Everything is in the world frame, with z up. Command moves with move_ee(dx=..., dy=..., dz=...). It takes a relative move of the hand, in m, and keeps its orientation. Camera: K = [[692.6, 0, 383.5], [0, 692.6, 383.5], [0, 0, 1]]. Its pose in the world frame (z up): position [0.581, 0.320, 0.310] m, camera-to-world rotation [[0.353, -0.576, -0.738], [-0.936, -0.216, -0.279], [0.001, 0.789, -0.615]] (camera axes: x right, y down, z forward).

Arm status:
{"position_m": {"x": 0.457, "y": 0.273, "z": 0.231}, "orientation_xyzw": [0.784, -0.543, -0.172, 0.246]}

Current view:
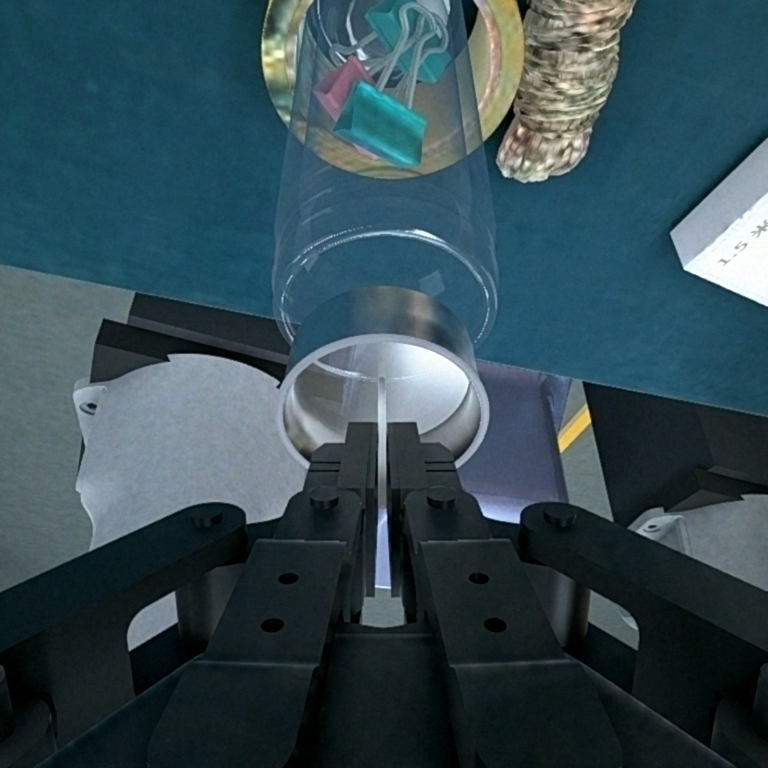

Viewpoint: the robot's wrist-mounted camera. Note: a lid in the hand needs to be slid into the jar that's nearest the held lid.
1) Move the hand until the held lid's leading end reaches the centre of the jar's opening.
move_ee(dx=0.001, dy=-0.001, dz=-0.017)
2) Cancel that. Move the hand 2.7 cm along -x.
move_ee(dx=-0.027, dy=0.000, dz=0.000)
